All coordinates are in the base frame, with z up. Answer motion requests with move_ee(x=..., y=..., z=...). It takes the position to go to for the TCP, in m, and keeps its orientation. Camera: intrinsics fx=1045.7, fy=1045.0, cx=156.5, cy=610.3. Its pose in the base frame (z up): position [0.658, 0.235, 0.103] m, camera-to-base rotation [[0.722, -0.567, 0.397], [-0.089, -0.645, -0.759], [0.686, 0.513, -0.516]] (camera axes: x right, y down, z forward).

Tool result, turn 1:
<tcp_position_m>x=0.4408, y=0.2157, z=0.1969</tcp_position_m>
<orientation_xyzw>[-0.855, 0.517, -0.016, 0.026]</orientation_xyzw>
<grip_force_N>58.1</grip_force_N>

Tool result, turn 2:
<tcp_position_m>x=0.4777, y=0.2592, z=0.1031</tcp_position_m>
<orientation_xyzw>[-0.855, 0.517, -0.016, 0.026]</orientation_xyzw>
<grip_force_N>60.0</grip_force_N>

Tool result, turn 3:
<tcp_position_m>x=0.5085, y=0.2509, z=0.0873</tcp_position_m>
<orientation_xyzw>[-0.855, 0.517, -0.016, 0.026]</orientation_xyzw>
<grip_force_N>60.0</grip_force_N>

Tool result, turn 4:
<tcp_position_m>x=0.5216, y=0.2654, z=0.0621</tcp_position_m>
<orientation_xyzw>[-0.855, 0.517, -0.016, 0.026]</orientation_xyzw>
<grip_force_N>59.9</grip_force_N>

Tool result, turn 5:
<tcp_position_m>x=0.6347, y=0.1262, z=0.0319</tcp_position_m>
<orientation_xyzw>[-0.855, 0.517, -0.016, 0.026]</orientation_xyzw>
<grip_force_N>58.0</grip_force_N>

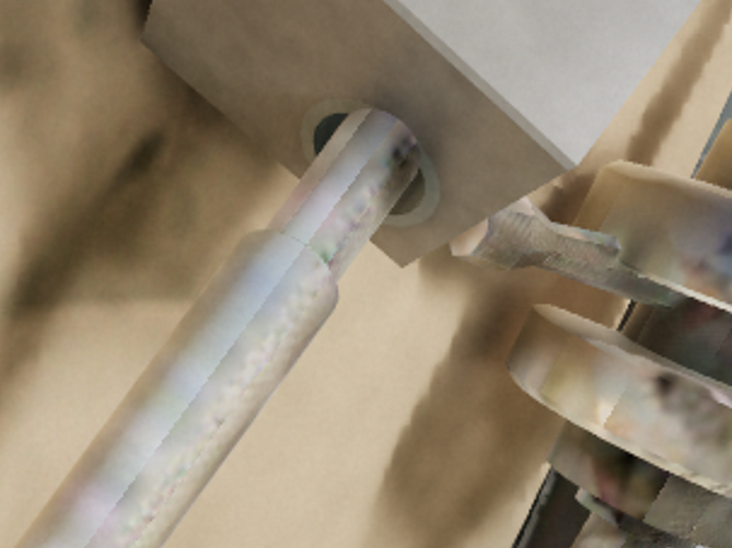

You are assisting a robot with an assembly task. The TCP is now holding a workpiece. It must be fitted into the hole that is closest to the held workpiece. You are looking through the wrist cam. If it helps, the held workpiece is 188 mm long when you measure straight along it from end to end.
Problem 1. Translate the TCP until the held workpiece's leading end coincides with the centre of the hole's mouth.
move_ee(x=0.6380, y=0.1215, z=0.0279)
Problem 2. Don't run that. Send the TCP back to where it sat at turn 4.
move_ee(x=0.5216, y=0.2654, z=0.0621)
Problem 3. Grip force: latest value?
58.0 N
